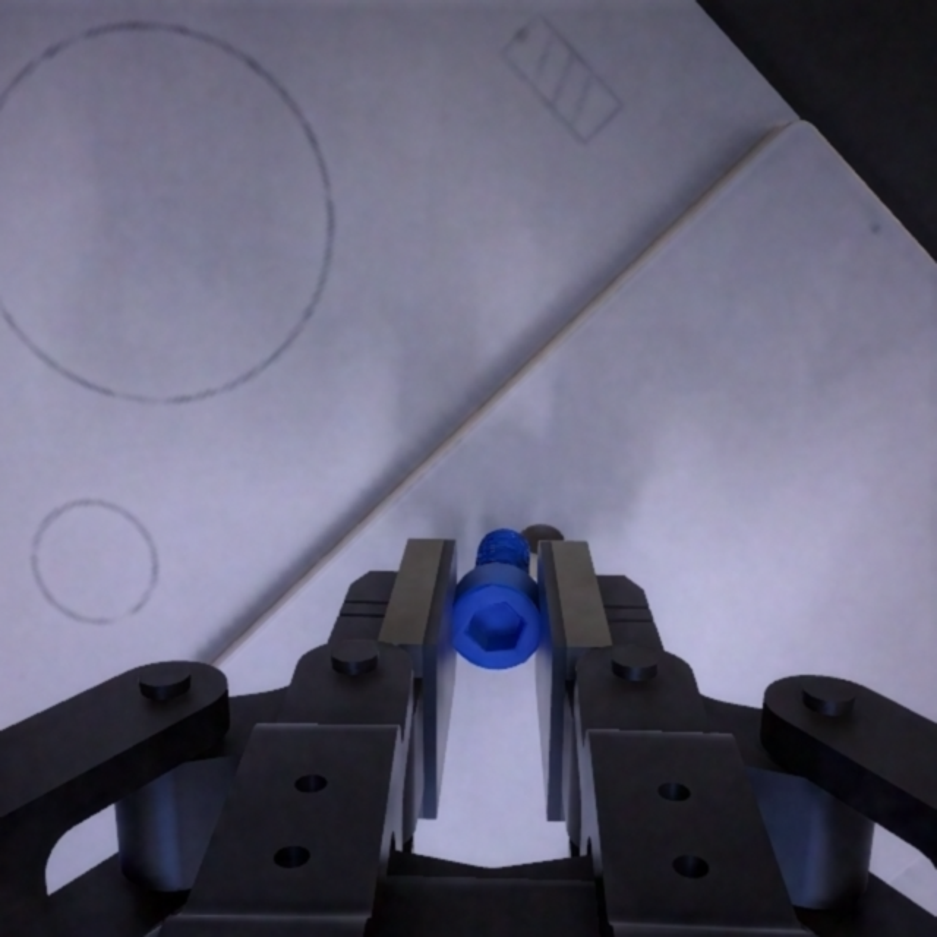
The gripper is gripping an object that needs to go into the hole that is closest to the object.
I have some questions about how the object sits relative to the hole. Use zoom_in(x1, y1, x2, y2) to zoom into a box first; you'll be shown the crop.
zoom_in(380, 470, 580, 670)
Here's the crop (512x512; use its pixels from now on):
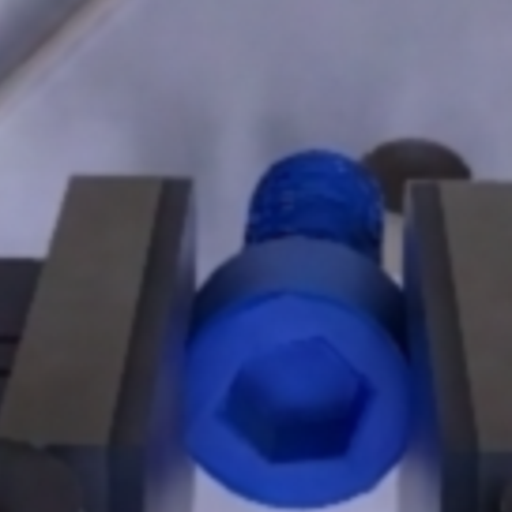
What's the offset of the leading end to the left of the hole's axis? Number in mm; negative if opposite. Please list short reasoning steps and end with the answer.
Leading end at (317,210), hole at (411,208)
Gap along the axis ≈ 4.6 mm
Pushed straight in, it lands at (319,190)
Its miss has a component of 92.6 px to the left
Scale that way ≈ 15.79 px/mm
Offset = 92.6 / 15.79 = 5.9 mm
=> 5.9
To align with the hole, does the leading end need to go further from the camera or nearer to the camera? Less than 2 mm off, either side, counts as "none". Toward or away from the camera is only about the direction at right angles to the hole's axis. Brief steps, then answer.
Leading end at (317,210), hole at (411,208)
Gap along the axis ≈ 4.6 mm
Pushed straight in, it lands at (319,190)
Its miss has a component of 11.6 px nearer to the camera
Scale that way ≈ 15.12 px/mm
Offset = 11.6 / 15.12 = 0.8 mm
=> none
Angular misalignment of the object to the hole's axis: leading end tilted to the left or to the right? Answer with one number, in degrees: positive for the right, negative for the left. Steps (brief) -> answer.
Leading end at (317,210)
20 mm back along its center line: (300,341)
If it were straight, that would be at (304,307)
The difference has a component of 2.2 px to the left
At about 18.15 px/mm, that's 2.2 / 18.15 = 0.1 mm
Its tail end leans asin(0.1 / 20) = 0° that way
=> 0
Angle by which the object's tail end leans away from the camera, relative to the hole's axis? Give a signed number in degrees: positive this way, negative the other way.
6
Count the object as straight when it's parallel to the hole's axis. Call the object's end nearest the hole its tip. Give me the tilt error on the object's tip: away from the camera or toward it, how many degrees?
Toward the camera, 6°
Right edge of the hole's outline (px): (482,213)
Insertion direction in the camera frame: [0.06, -0.20, 0.98]
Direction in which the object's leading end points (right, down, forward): [0.08, -0.29, 0.95]
